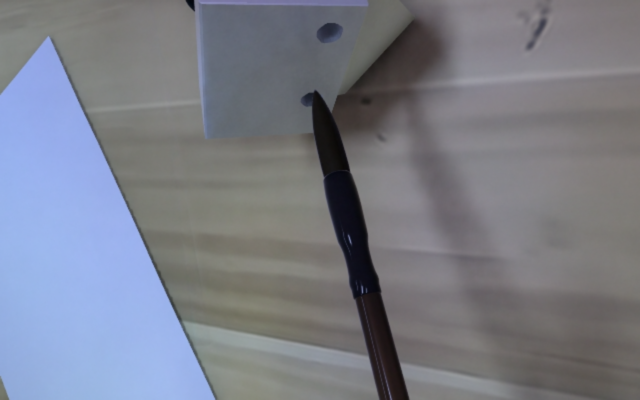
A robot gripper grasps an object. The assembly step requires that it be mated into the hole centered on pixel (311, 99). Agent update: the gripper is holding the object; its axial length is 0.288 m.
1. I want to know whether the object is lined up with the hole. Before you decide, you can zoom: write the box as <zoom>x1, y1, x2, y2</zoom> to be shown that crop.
<zoom>230, 20, 390, 180</zoom>
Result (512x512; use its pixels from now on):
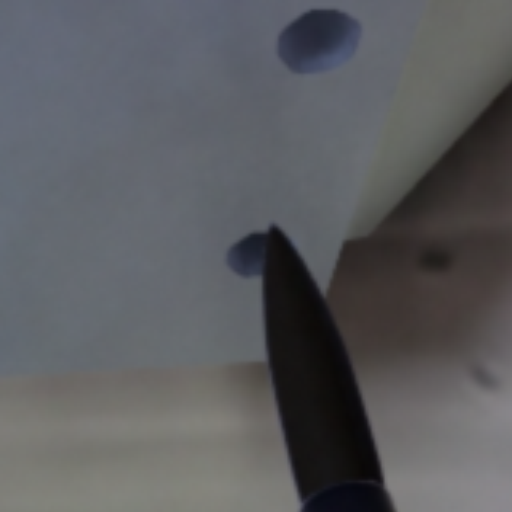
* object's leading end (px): [271, 223]
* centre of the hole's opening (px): [260, 254]
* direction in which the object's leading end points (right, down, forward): [-0.21, -0.88, 0.42]
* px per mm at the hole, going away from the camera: 5.1
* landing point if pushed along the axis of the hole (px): [261, 182]
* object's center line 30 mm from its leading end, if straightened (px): [328, 461]
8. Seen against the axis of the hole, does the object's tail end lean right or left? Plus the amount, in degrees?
right, 1°
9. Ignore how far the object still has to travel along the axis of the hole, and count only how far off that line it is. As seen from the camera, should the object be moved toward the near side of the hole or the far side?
far
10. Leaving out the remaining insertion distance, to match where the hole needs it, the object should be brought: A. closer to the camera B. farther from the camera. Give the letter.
B
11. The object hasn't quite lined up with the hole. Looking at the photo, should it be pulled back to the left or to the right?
It should be pulled back to the left.
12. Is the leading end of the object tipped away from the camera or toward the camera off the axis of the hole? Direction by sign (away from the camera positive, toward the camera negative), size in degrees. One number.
1
